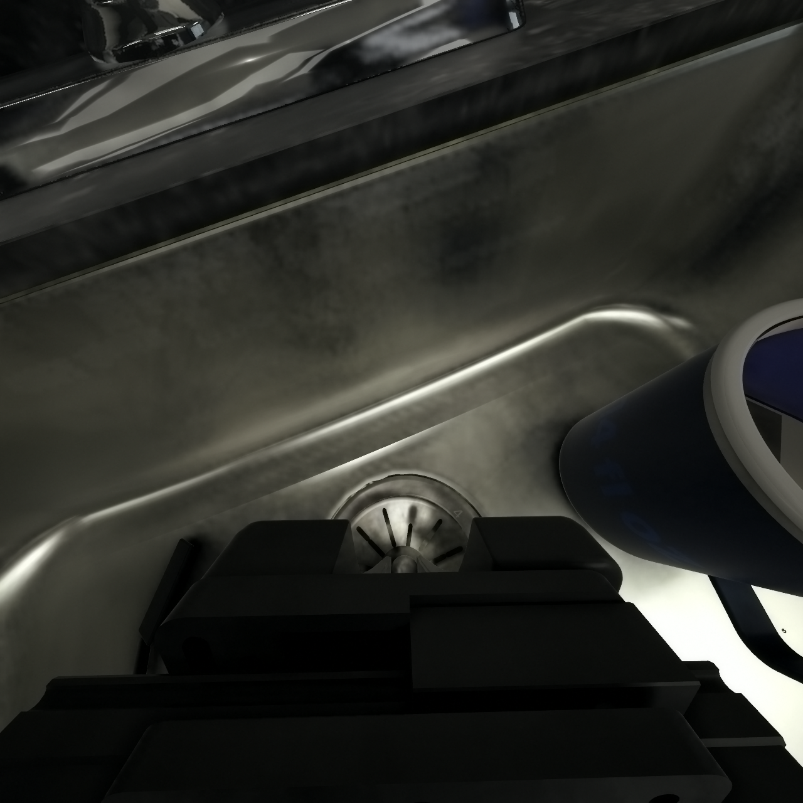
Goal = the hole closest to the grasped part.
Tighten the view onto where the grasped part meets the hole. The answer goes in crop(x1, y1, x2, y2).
crop(170, 323, 650, 803)
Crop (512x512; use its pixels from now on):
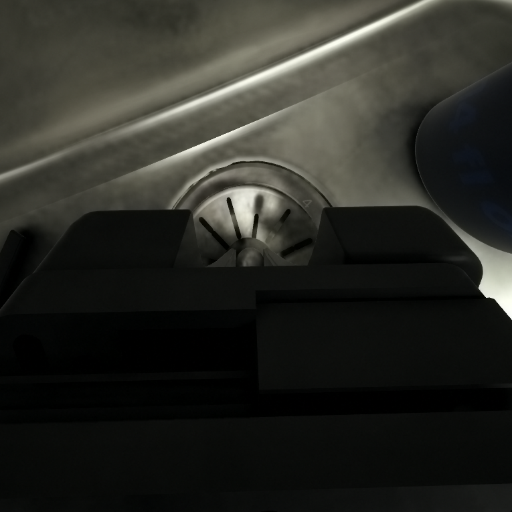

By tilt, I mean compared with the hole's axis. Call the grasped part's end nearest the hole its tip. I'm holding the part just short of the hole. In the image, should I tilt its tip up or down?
Up

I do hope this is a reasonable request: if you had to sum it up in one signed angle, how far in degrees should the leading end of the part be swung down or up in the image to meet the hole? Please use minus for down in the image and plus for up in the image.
+13°
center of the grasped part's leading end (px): [248, 269]
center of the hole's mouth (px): [250, 266]
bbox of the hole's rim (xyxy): [149, 159, 361, 417]
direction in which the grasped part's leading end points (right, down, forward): [-0.03, 0.61, 0.79]

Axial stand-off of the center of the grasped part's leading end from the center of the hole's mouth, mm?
Hard to tell from nearly end-on: roughly 0 to 13 mm. A side view would settle it.
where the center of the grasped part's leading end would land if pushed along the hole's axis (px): [249, 266]
